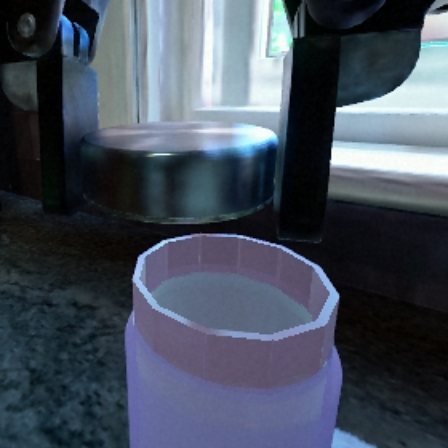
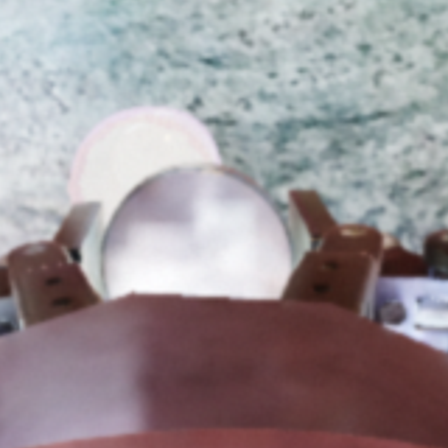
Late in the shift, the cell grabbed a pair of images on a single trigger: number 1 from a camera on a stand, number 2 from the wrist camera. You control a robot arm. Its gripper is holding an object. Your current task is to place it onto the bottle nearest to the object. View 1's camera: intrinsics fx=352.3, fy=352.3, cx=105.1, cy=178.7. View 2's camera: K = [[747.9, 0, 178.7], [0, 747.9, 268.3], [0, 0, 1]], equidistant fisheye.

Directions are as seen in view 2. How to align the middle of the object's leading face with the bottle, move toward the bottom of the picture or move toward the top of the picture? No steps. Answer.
Up
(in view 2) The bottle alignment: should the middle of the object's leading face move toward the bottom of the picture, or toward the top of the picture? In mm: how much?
13.8 mm up
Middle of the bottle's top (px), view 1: [226, 273]
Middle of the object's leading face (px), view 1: [173, 188]
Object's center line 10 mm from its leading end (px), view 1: [173, 148]
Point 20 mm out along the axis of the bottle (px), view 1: [231, 179]
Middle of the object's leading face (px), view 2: [198, 253]
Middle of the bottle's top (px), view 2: [142, 190]
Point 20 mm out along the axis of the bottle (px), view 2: [134, 200]
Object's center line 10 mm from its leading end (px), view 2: [197, 262]
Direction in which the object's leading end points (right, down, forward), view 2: [0.04, -0.21, 0.98]
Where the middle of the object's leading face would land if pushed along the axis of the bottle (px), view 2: [198, 244]
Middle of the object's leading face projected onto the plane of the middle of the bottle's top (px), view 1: [173, 235]
